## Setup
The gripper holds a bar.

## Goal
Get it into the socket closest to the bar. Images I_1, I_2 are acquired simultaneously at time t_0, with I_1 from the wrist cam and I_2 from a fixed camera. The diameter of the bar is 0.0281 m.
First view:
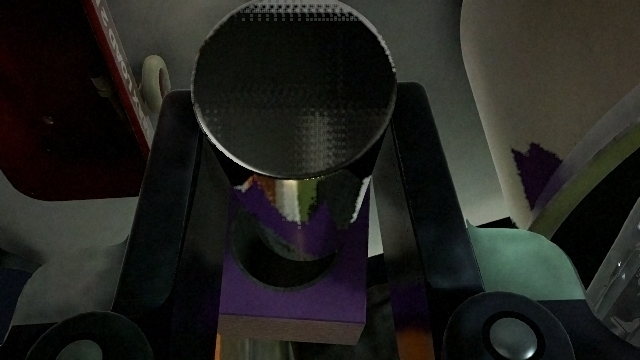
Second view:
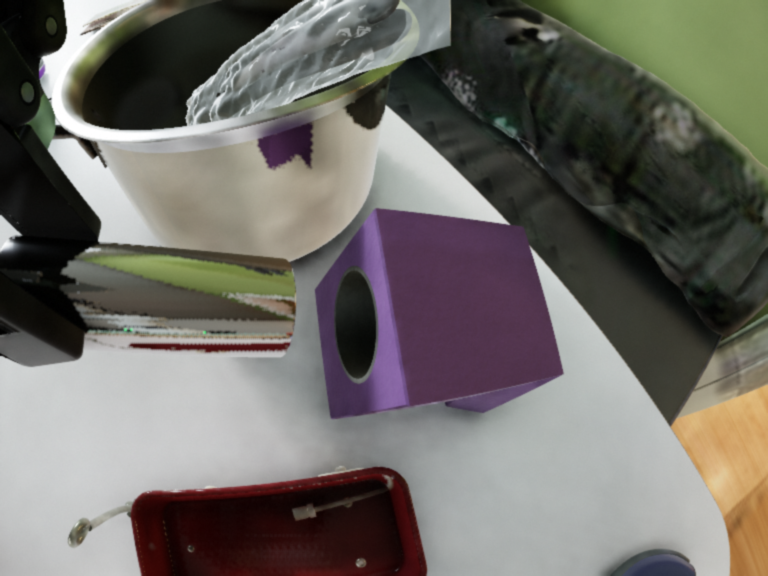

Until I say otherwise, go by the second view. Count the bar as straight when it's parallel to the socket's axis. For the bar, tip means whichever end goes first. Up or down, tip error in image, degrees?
Down 3°

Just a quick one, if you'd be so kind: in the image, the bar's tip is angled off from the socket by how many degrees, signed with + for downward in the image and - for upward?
+3°

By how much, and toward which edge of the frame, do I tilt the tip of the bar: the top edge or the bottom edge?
3° toward the top edge

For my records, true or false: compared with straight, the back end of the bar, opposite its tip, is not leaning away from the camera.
True

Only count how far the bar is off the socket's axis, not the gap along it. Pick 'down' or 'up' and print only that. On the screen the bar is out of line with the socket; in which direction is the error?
up

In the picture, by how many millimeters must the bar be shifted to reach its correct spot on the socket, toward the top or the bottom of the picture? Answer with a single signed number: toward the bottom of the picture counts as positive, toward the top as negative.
+5.4 mm

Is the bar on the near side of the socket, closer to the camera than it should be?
No

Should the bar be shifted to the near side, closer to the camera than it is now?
Yes
